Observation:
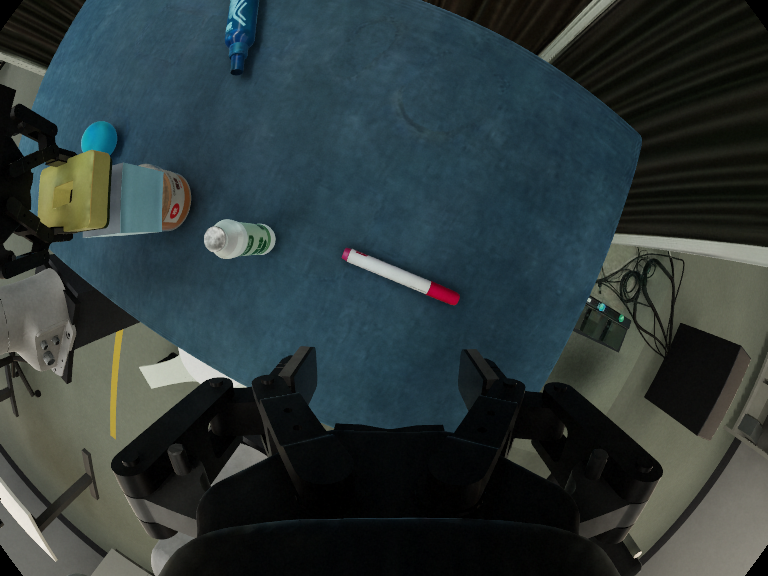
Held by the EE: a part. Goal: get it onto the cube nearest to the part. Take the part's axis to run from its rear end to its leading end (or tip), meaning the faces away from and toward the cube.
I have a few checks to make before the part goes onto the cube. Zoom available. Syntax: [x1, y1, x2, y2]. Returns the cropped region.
[0, 100, 160, 260]
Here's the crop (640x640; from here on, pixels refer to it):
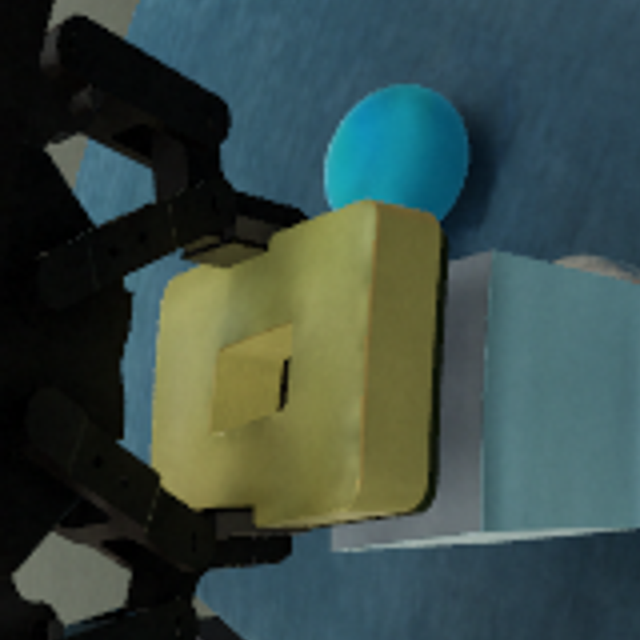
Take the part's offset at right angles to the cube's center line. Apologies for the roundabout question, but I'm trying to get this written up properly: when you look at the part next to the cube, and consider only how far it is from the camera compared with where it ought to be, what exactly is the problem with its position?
It's too far from the camera
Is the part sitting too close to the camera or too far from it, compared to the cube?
Too far
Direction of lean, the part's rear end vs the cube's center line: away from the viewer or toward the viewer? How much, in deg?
0°
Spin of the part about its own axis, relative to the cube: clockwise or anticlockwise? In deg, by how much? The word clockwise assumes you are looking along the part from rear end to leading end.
1° clockwise
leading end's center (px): (322, 394)
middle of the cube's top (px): (401, 406)
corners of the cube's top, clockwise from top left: (337, 295), (493, 246), (482, 533), (329, 553)
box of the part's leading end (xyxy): [223, 222, 458, 543]
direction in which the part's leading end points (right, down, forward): [0.01, -0.16, 0.99]
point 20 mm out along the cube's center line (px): (345, 403)
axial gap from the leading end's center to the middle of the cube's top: 17.0 mm
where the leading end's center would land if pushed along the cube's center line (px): (369, 397)
